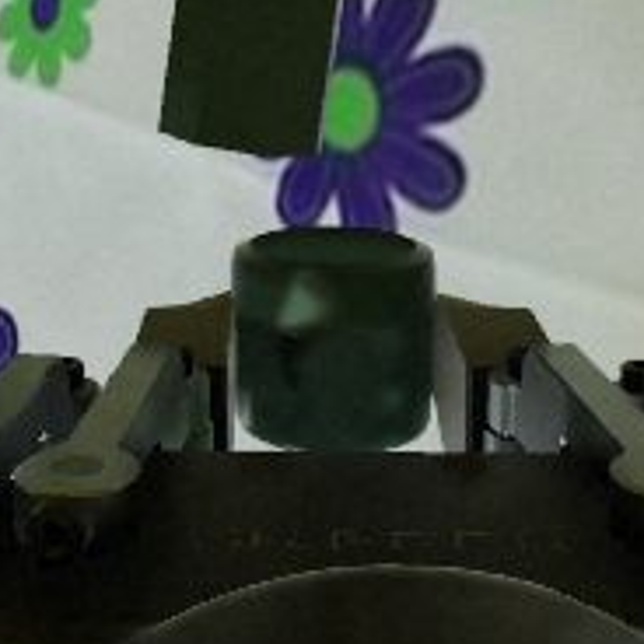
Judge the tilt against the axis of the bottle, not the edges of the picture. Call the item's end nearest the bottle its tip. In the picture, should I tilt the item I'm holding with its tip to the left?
No

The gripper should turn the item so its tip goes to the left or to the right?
So the tip goes to the right.

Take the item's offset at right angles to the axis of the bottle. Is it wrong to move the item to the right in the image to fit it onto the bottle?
Yes

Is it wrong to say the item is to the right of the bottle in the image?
No

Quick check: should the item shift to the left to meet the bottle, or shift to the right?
It should shift to the left.
